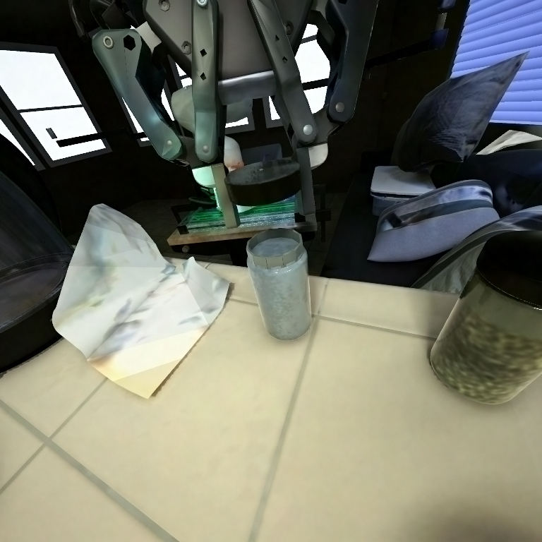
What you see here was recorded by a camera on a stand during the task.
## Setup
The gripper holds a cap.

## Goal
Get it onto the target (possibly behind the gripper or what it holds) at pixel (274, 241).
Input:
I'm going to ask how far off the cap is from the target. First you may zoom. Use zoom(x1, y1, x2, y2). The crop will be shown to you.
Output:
zoom(190, 110, 360, 280)
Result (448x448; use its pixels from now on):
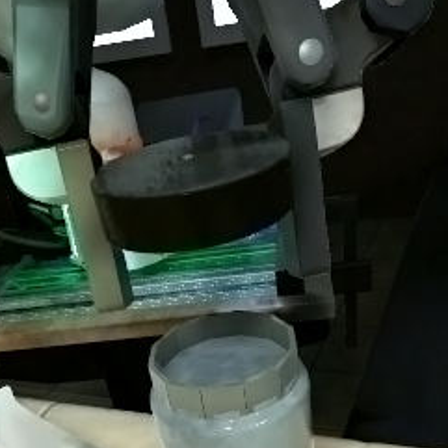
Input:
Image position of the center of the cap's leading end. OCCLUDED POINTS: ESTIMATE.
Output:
(198,213)
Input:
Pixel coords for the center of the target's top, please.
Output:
(221,346)
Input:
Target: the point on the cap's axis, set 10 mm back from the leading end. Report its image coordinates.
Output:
(190,168)
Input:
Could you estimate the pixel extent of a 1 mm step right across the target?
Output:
3.9
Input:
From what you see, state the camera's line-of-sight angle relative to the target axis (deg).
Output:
60°
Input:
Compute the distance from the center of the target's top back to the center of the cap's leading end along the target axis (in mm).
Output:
31.4 mm
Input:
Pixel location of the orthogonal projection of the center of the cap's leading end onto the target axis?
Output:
(200,223)
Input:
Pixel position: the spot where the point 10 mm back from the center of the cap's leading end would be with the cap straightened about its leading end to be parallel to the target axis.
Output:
(190,168)
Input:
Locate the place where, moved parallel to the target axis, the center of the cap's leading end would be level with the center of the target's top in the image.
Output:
(218,333)
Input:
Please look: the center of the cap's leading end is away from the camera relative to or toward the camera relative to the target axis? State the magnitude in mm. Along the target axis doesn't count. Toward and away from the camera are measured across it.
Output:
Away, 7.1 mm
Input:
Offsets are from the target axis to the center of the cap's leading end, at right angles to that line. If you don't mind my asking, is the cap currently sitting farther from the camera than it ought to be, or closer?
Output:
farther
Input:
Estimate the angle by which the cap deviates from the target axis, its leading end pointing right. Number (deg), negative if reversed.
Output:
1
